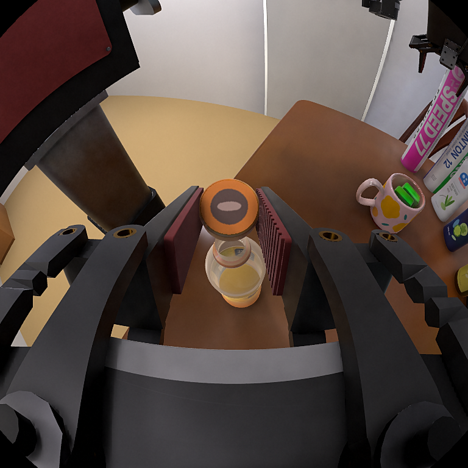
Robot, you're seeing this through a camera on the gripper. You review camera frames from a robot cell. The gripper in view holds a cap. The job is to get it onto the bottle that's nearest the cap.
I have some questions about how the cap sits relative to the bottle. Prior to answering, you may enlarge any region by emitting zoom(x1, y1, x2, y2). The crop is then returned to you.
zoom(130, 170, 300, 340)
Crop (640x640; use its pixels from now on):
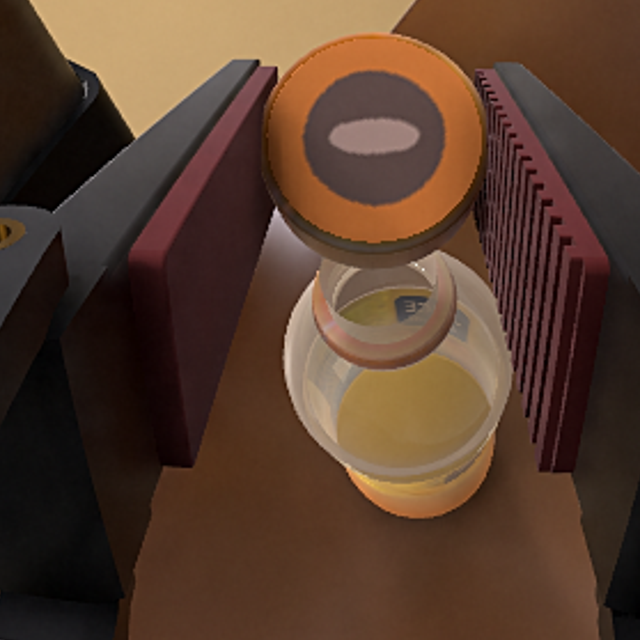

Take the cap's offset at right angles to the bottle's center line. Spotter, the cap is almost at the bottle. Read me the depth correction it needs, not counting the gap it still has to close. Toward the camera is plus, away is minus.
-8.0 mm

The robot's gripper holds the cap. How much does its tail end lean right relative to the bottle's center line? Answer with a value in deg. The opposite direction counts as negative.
+2

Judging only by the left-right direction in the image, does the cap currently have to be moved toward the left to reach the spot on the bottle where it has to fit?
Yes

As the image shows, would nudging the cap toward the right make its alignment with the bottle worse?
Yes

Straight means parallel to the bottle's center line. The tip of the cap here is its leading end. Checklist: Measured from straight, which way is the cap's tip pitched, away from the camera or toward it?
The tip is pitched 17° away from the camera.
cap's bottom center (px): (374, 163)
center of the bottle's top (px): (382, 290)
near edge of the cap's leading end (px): (395, 267)
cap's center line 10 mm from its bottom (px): (374, 144)
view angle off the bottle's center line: 23°
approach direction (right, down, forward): [0.08, 0.44, 0.90]
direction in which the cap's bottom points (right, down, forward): [-0.02, 0.17, 0.98]
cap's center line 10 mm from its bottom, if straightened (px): (368, 126)
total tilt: 17°
